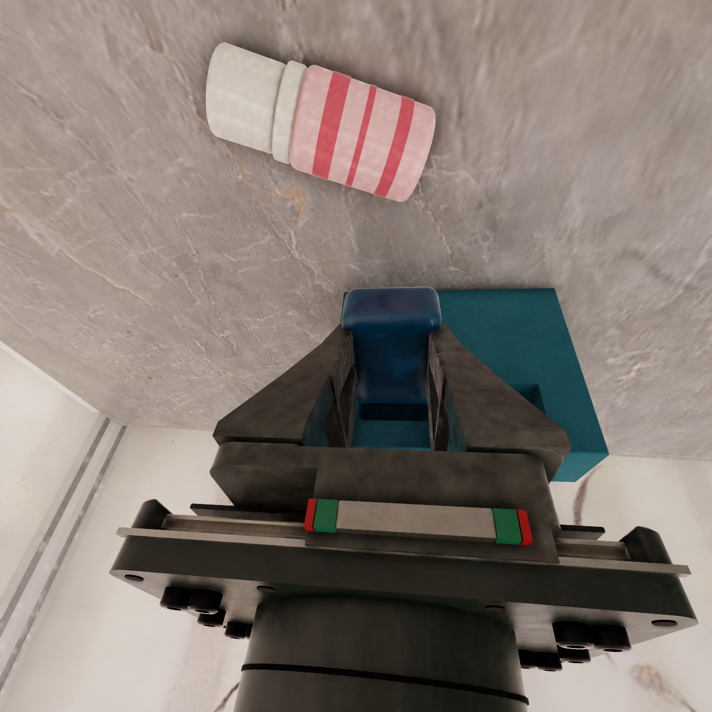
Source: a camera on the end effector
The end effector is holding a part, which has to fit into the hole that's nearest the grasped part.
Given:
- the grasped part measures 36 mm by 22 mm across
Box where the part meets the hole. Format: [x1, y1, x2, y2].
[300, 250, 490, 440]
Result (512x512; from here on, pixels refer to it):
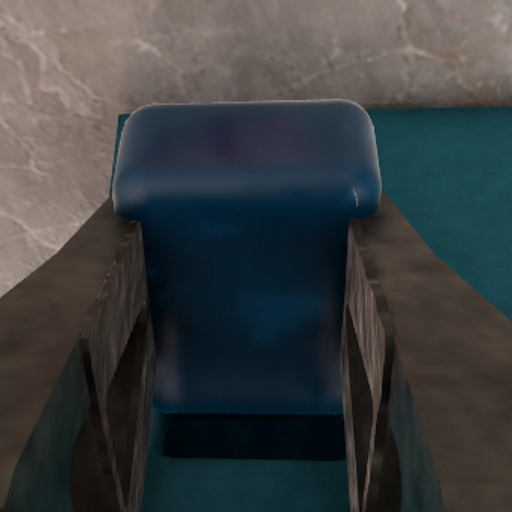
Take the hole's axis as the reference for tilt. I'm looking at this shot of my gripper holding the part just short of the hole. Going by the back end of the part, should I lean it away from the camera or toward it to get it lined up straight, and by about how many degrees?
Toward the camera, 11°
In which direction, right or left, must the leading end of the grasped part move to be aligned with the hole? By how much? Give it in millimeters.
0 mm
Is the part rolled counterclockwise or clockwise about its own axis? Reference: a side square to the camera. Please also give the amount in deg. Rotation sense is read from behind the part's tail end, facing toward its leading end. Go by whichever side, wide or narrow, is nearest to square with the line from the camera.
clockwise, 1°
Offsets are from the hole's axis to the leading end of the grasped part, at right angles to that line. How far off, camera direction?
2 mm too far from the camera.
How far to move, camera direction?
2 mm toward the camera.
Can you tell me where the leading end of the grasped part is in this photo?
(250, 375)
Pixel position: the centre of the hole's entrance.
(253, 398)
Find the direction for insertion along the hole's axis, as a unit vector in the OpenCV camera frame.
[0.09, 0.58, 0.81]
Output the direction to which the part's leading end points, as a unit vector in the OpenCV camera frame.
[0.08, 0.72, 0.69]
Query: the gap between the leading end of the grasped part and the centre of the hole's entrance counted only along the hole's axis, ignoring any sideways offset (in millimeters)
5 mm
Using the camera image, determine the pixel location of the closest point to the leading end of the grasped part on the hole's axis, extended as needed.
(253, 383)
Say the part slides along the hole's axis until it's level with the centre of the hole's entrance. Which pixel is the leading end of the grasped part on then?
(250, 390)
